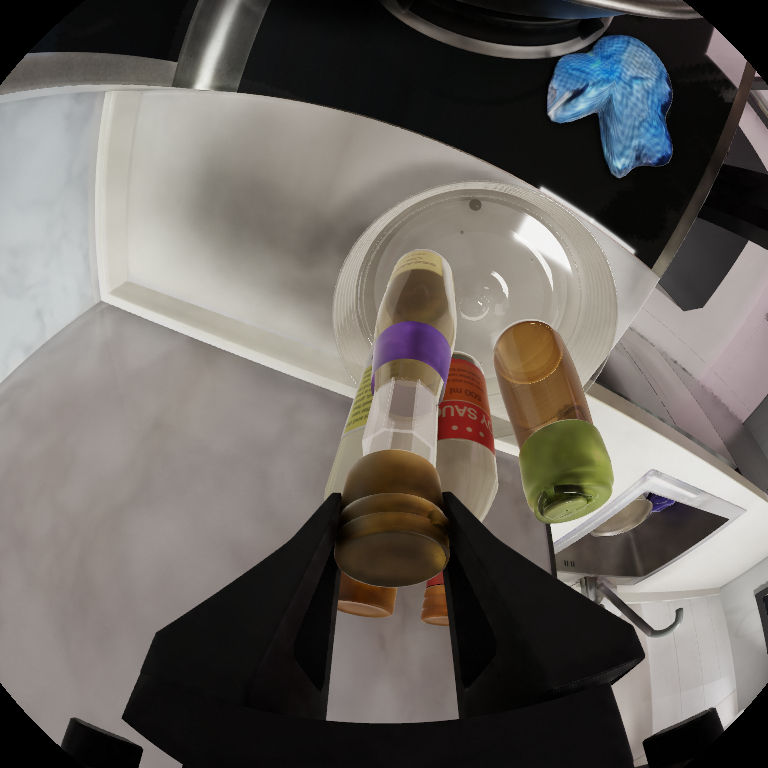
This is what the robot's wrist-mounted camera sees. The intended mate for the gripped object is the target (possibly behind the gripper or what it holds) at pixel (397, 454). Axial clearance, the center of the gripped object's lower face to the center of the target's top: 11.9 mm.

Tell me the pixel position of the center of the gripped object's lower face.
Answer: x=392, y=484

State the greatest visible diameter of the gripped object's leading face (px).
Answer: 95 px

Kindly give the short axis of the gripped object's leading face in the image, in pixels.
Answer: 67 px

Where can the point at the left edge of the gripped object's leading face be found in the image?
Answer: x=344, y=480

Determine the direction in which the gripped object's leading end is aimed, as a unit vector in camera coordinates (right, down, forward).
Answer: [0.02, -0.46, 0.89]

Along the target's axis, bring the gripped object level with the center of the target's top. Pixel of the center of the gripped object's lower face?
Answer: x=396, y=459

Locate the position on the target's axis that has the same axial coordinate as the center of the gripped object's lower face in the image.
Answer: x=393, y=479

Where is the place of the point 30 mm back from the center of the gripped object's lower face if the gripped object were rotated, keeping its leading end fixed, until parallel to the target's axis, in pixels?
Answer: x=379, y=561

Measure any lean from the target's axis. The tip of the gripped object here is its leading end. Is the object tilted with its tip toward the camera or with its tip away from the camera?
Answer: It's tilted 11° with its tip away from the camera.

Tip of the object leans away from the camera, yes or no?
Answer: Yes

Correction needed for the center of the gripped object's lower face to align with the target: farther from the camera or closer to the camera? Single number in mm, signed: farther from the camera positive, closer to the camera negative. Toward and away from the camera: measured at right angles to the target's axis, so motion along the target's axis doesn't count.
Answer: -3

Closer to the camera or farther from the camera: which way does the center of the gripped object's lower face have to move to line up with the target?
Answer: closer

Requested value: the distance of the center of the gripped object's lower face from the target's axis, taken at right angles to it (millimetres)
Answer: 3 mm
